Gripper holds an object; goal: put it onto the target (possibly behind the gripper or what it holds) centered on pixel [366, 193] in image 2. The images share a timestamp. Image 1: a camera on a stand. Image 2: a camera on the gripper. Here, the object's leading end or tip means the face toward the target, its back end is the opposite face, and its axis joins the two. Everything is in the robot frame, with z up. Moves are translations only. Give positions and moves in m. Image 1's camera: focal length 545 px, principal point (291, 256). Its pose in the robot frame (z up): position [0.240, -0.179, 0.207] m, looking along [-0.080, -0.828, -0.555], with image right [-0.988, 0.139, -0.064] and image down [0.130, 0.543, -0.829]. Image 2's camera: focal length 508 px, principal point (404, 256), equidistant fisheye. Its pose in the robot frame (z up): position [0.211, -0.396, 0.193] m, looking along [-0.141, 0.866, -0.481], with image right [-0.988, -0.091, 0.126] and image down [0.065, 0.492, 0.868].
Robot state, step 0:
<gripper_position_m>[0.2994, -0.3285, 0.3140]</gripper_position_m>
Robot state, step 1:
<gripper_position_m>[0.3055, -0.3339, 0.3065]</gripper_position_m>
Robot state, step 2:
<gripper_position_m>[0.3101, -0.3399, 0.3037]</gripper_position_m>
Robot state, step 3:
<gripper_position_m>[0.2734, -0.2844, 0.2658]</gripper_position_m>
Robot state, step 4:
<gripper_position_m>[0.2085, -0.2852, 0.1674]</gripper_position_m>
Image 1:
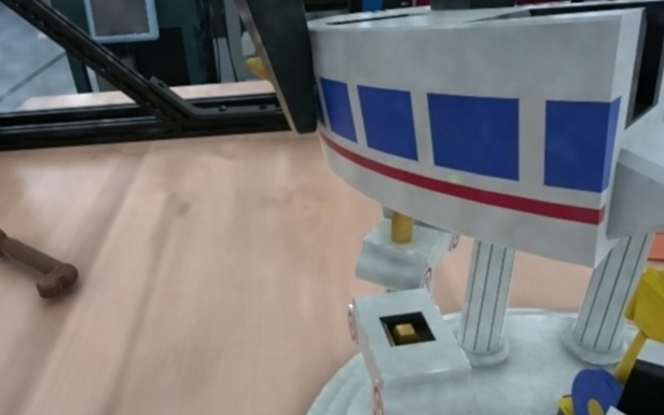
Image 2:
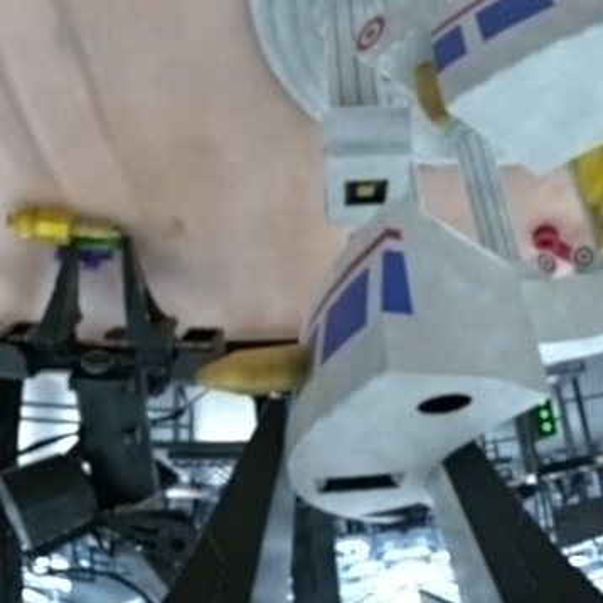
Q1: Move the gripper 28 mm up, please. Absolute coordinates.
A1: [0.2085, -0.2852, 0.1954]
